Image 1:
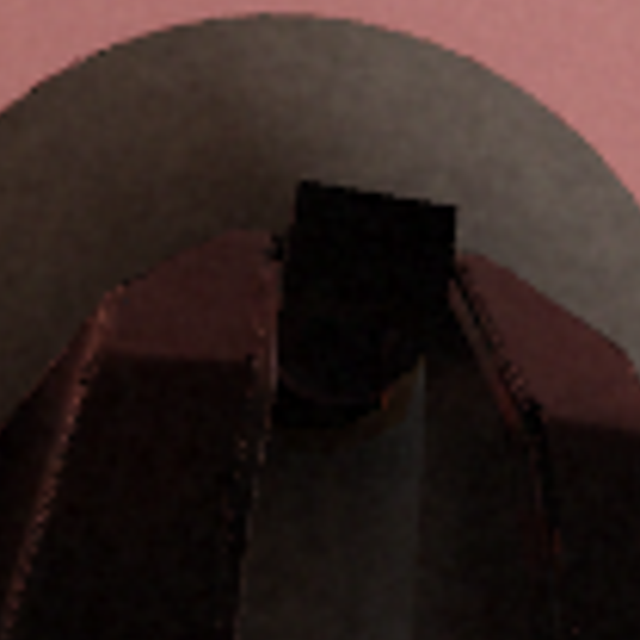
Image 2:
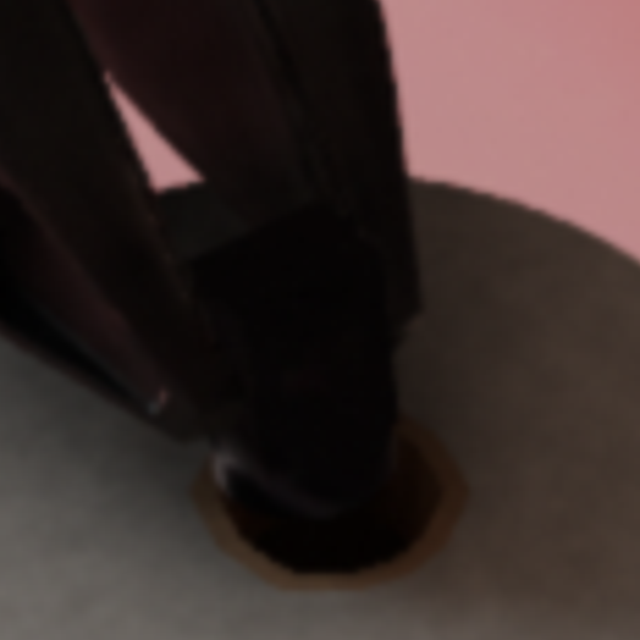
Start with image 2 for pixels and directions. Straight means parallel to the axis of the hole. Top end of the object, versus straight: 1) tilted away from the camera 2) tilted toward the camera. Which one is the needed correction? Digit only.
2
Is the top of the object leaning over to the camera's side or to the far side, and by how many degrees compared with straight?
To the far side, 6 degrees.
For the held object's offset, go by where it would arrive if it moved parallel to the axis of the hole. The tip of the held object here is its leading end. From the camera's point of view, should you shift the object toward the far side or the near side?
The far side
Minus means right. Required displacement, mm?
-1.5 mm
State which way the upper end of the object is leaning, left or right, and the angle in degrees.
Left, 5 degrees
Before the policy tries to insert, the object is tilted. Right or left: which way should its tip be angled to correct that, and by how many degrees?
Left, 5 degrees
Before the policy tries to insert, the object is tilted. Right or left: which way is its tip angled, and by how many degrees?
Right, 5 degrees
